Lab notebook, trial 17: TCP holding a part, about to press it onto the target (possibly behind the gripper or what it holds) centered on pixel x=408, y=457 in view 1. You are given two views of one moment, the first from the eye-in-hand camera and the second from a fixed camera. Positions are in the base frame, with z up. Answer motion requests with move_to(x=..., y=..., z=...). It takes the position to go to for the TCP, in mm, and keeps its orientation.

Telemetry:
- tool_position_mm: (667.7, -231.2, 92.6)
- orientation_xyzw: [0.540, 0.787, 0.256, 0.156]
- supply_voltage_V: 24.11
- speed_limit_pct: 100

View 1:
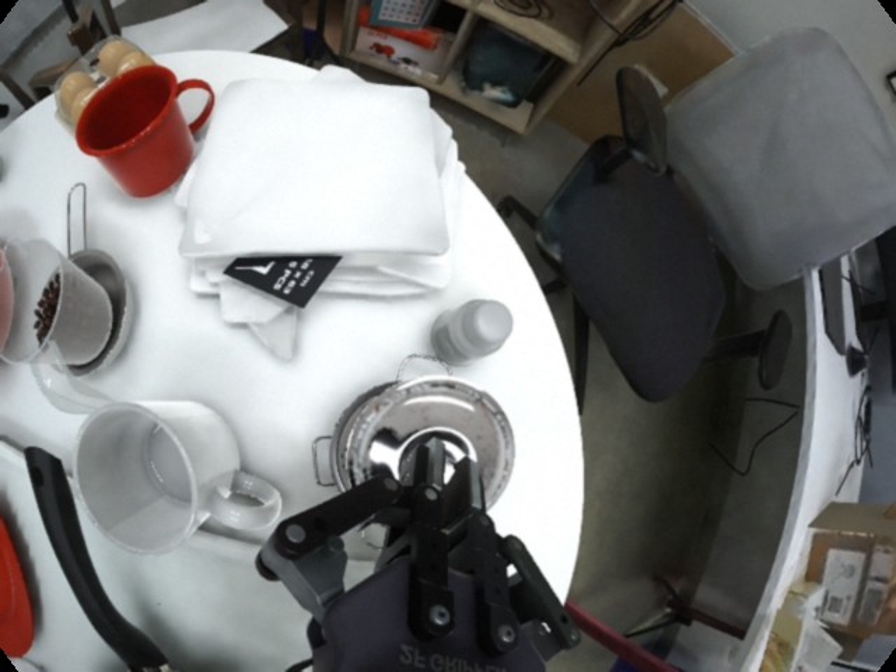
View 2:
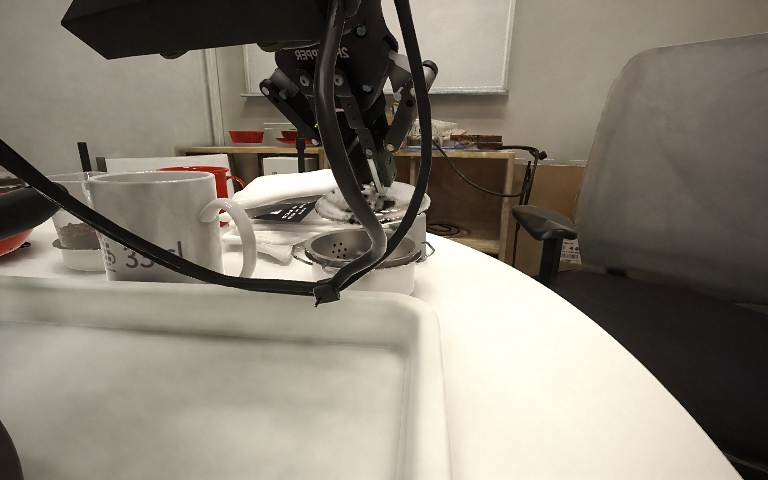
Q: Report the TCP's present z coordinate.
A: 92.6 mm

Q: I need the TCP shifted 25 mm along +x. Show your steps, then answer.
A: Now at (667.7, -231.2, 92.6)
Move by (25.0, 0.0, 0.0)
x: 667.7 + 25.0 = 692.7
y: -231.2 + 0.0 = -231.2
z: 92.6 + 0.0 = 92.6
Answer: move_to(x=692.7, y=-231.2, z=92.6)
